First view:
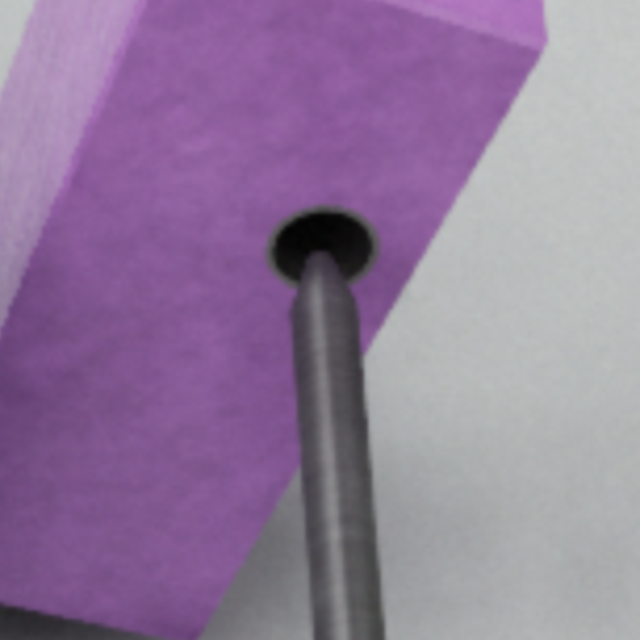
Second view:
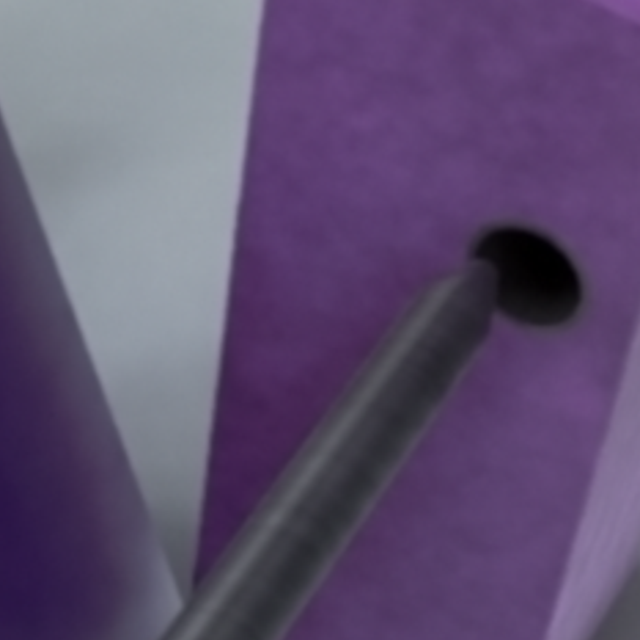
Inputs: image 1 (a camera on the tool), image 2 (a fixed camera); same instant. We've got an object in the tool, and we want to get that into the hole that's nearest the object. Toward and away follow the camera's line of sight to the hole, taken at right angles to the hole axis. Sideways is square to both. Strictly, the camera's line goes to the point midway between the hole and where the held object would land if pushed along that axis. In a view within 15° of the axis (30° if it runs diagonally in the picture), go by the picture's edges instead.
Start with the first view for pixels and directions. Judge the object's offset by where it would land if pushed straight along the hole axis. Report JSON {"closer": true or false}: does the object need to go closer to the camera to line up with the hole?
{"closer": false}
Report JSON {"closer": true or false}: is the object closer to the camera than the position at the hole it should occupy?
{"closer": true}
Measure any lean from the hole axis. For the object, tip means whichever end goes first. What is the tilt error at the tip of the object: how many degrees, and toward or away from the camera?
3° toward the camera
